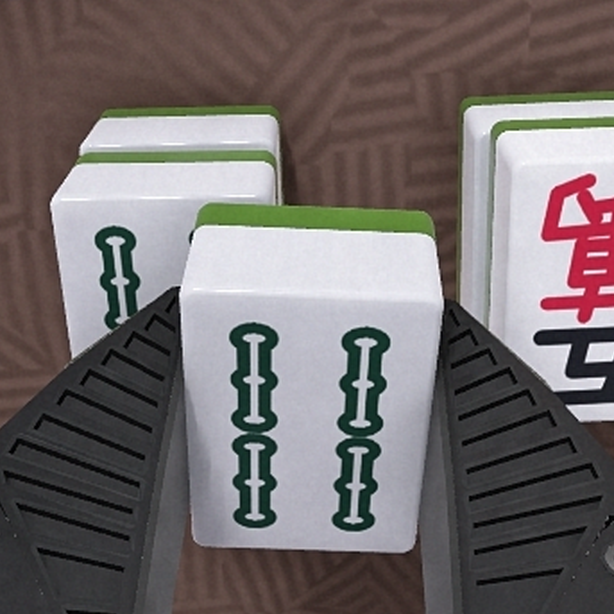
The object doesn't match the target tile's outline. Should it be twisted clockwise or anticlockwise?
anticlockwise
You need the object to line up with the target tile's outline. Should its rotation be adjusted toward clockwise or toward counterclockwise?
It should be adjusted toward counterclockwise.
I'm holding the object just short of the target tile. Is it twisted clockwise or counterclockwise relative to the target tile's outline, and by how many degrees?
Clockwise, 3 degrees.
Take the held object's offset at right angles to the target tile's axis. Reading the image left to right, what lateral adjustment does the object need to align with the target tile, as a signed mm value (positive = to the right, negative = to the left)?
-23.3 mm
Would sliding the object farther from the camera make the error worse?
No
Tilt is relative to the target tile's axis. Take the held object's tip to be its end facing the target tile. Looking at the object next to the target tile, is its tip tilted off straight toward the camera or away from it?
Its tip is tilted off toward the camera.
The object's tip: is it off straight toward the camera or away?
Toward, by 9°.
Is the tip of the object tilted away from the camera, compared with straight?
No
